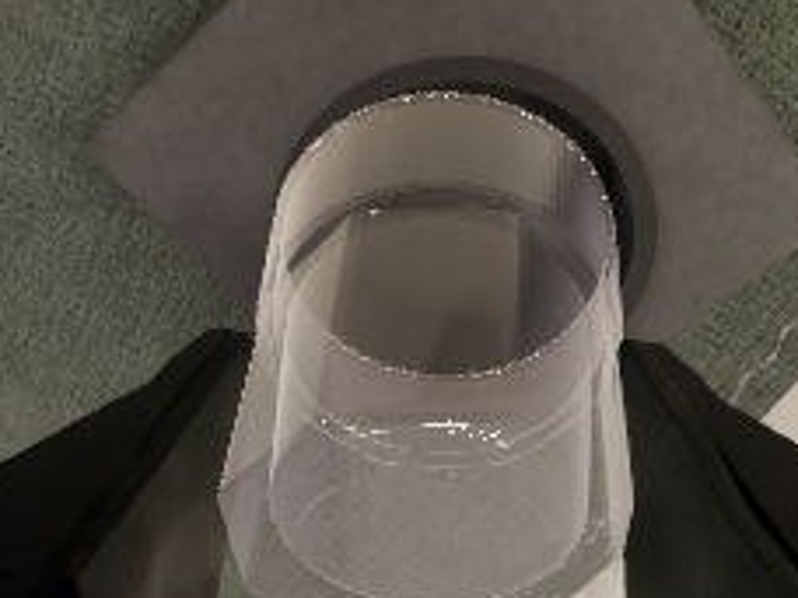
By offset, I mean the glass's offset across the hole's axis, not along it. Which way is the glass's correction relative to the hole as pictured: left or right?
Right
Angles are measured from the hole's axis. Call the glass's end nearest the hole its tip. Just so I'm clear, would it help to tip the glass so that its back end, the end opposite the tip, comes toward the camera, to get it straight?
Yes
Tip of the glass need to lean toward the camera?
No
